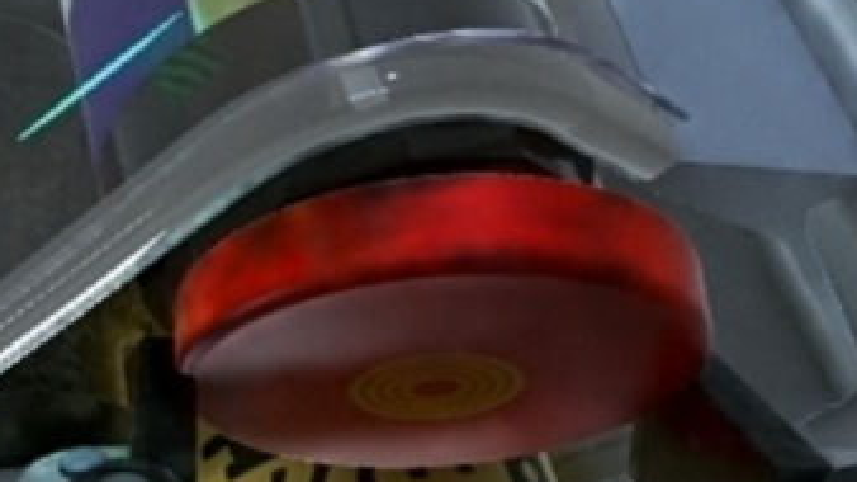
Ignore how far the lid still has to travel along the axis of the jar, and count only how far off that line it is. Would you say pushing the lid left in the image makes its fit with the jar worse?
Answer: No
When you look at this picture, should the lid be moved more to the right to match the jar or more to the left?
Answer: left
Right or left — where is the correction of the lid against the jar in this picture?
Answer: Left
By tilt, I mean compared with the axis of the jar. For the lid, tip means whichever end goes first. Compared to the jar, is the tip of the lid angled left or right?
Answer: Right.
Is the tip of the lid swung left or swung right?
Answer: It's swung right.
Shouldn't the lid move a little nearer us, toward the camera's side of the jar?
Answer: No
